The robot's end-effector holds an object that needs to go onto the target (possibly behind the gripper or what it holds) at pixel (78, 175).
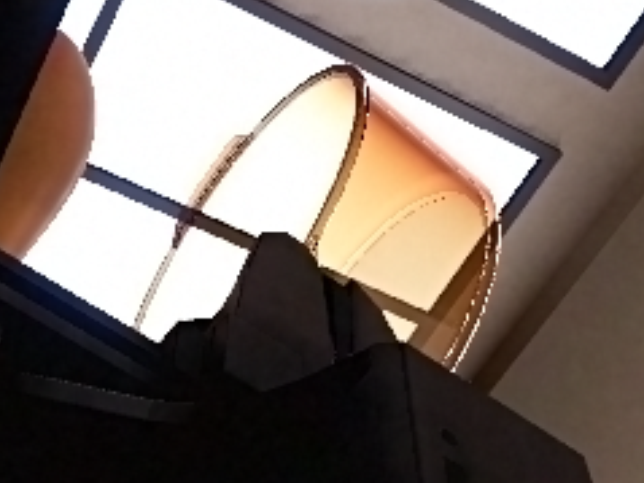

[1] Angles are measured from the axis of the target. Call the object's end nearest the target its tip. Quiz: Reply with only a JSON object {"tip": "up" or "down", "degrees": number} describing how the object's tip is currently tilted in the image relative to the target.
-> {"tip": "up", "degrees": 9}

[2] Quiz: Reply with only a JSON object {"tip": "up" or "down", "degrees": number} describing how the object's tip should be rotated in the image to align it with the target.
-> {"tip": "down", "degrees": 9}
